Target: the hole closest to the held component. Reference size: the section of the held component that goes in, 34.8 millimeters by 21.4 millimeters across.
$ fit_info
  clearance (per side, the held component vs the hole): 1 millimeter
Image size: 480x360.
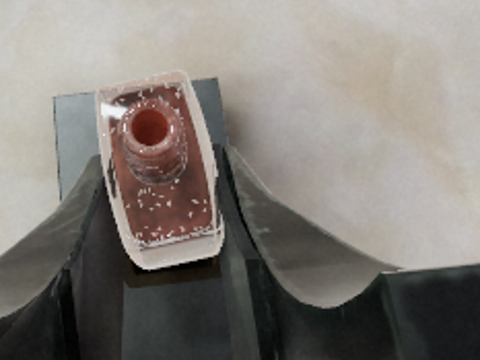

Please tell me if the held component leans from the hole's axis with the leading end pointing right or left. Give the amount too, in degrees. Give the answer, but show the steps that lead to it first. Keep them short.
Leading end at (167, 197)
30 mm back along its center line: (156, 155)
If it were straight, that would be at (165, 163)
The difference has a component of 9.0 px left
At about 5.23 px/mm, that's 9.0 / 5.23 = 1.7 mm
Its rear end leans asin(1.7 / 30) = 3° that way, so its leading end points right
Final answer: Right, 3 degrees
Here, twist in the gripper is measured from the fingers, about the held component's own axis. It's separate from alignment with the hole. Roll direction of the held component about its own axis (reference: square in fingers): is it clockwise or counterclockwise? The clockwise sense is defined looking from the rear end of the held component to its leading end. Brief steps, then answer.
Across its leading end, its midline runs from (125, 206) to (209, 188)
Square in the fingers, that would run from (125, 200) to (209, 193)
So it's rolled about 8° counterclockwise
Final answer: Counterclockwise
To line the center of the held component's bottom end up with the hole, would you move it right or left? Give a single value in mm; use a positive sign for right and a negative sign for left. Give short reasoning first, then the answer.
Leading end at (167, 197), hole at (165, 197)
Gap along the axis ≈ 8.7 mm
Pushed straight in, it lands at (167, 204)
Its miss has a component of 1.8 px right
Scale that way ≈ 4.04 px/mm
Offset = 1.8 / 4.04 = 0.4 mm
Final answer: -0.4
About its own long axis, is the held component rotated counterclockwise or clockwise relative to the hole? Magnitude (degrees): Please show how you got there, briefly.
Across its leading end, its midline runs from (125, 206) to (209, 188)
Matched to the hole, that would run from (125, 202) to (209, 191)
So it's rolled about 5° counterclockwise
Final answer: Counterclockwise, 5 degrees
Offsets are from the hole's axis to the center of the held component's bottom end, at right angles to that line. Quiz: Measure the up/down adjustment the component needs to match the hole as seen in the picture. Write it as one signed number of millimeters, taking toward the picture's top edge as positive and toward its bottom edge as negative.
+1.9 mm
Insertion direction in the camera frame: [0.02, 0.34, 0.94]
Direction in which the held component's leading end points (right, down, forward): [0.08, 0.39, 0.92]
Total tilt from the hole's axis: 5 degrees
